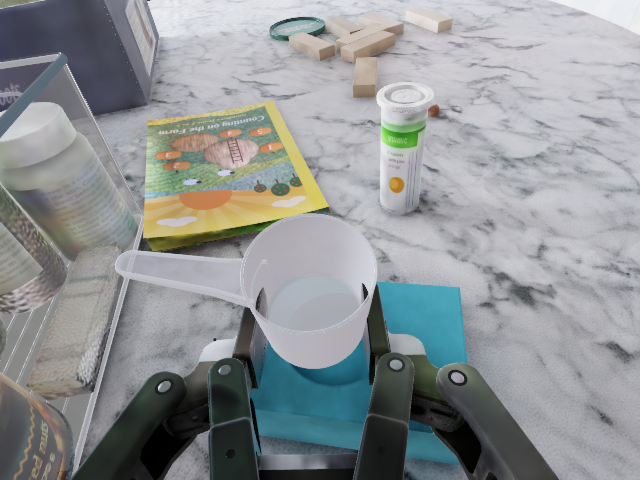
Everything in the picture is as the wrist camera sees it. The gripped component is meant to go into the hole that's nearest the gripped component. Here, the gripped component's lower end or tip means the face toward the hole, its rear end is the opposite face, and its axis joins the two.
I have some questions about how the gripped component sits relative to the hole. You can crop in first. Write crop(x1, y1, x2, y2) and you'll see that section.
crop(180, 200, 460, 480)
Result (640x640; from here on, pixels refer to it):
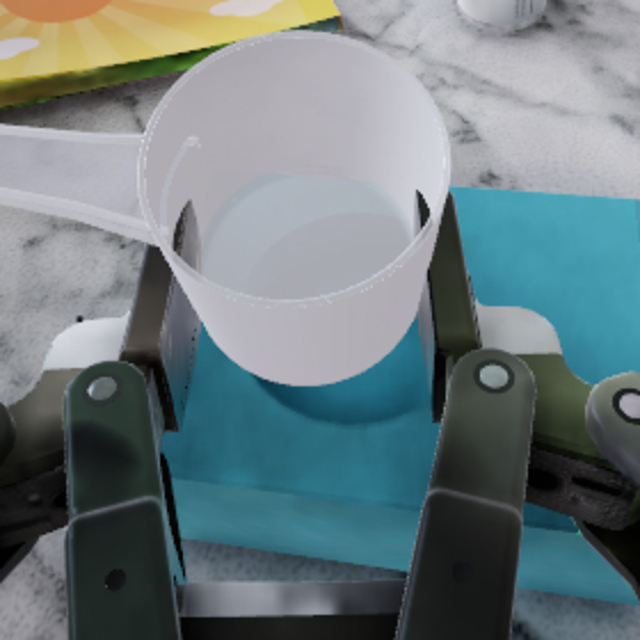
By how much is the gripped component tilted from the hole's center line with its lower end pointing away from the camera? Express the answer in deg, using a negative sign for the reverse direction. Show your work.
If it were straight, the gripped component would be seen about 34° from end-on
It's seen about 21° from end-on
Its rear end leans 34 - 21 = 13° closer to the camera, so its lower end points farther from the camera
Final answer: 13
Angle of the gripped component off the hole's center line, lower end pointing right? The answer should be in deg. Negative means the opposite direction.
-1
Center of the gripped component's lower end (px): [309, 270]
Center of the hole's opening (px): [355, 309]
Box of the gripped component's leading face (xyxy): [195, 168, 423, 387]
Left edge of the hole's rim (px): [236, 327]
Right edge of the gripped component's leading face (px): [422, 254]
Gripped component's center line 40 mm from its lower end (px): [296, 179]
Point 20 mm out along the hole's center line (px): [348, 253]
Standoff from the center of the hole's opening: 16.0 mm
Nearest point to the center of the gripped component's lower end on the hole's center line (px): [350, 265]
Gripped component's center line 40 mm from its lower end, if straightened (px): [284, 132]
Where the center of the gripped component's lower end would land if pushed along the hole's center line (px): [316, 314]
